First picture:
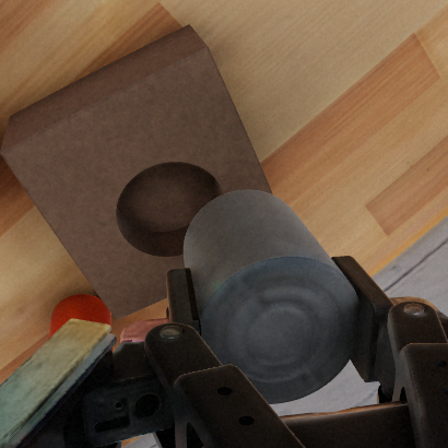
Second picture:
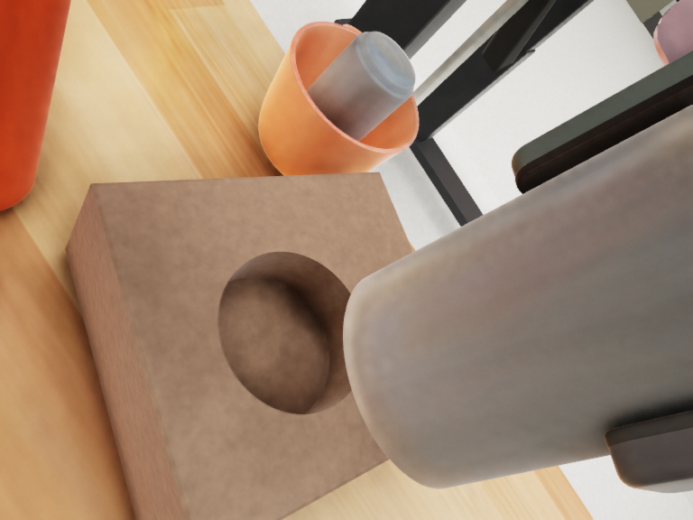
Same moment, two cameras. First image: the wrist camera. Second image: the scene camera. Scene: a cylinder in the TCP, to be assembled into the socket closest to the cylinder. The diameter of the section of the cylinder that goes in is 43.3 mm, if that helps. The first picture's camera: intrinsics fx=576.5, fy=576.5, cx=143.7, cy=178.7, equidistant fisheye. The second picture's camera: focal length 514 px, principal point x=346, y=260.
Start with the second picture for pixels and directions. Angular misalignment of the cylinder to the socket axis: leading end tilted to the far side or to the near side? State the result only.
near side
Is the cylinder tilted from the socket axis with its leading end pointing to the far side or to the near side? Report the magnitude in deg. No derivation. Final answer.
near side, 15 degrees
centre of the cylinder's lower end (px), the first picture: x=244, y=248
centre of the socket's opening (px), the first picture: x=171, y=211
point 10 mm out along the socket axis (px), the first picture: x=175, y=224
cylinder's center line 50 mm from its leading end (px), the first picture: x=272, y=315
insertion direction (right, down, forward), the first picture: [-0.11, -0.46, 0.88]
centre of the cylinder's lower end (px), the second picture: x=414, y=373
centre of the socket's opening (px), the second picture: x=298, y=328
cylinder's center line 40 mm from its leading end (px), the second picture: x=617, y=299
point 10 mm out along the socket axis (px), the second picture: x=317, y=316
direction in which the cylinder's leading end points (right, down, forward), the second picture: [-0.74, 0.41, 0.54]
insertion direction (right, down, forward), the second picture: [-0.56, 0.39, 0.73]
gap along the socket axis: 38.4 mm
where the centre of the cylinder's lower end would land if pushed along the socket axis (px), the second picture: x=315, y=407
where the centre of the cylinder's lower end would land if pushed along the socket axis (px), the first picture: x=220, y=195
